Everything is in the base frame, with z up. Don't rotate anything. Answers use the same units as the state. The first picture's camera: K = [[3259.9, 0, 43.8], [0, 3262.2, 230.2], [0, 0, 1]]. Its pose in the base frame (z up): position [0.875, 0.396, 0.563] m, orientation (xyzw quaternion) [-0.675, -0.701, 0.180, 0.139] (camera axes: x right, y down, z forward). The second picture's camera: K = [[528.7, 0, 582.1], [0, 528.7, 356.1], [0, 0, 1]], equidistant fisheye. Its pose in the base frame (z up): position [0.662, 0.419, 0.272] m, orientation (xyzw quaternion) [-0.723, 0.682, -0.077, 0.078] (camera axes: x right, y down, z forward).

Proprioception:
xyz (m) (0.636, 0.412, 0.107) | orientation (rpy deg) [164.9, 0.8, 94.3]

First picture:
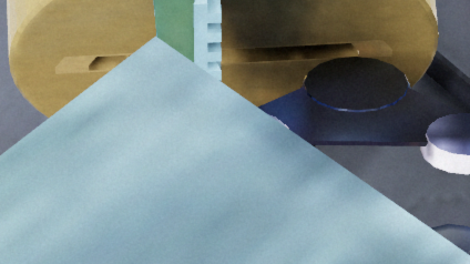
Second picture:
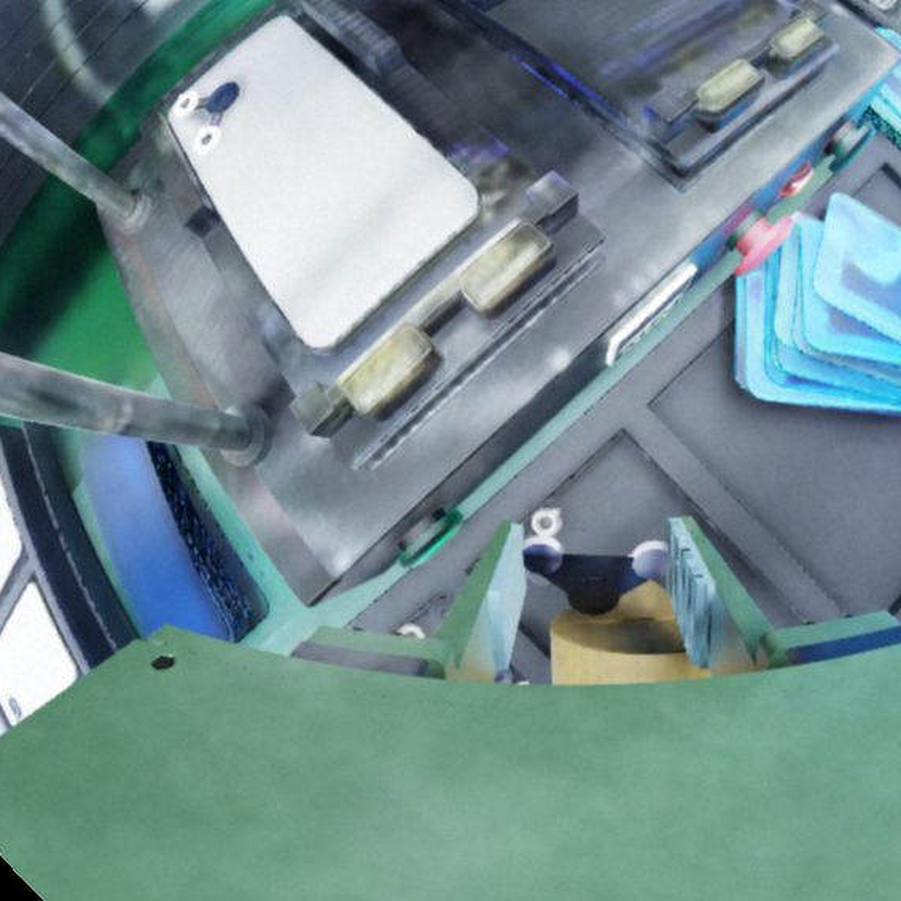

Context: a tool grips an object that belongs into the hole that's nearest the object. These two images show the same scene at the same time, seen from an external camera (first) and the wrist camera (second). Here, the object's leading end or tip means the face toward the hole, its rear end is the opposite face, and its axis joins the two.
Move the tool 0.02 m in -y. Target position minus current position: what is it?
(0.000, -0.020, 0.000)
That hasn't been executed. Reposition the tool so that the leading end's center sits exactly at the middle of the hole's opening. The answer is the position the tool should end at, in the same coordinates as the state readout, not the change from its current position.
(0.635, 0.390, 0.105)
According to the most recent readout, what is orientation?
[164.9, 0.8, 94.3]
